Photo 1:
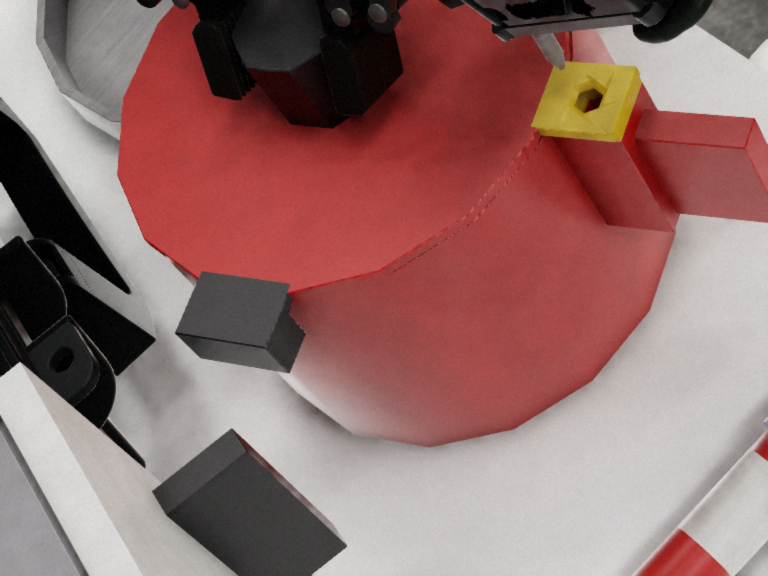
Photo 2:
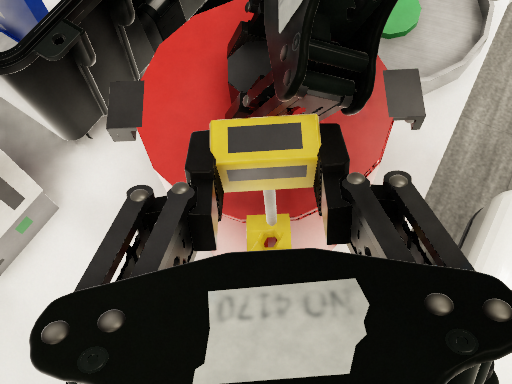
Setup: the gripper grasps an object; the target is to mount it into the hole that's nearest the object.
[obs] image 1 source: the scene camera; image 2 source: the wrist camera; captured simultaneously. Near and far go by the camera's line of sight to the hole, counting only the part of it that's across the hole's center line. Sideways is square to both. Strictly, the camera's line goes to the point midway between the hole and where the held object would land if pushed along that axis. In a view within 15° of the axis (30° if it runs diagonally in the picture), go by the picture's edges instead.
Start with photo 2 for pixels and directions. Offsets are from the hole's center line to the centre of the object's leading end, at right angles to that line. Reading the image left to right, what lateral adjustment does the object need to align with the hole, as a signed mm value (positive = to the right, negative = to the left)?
-2 mm
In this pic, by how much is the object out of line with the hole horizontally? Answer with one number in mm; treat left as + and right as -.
-2 mm
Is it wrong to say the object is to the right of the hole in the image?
No
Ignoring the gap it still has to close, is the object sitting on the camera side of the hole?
No
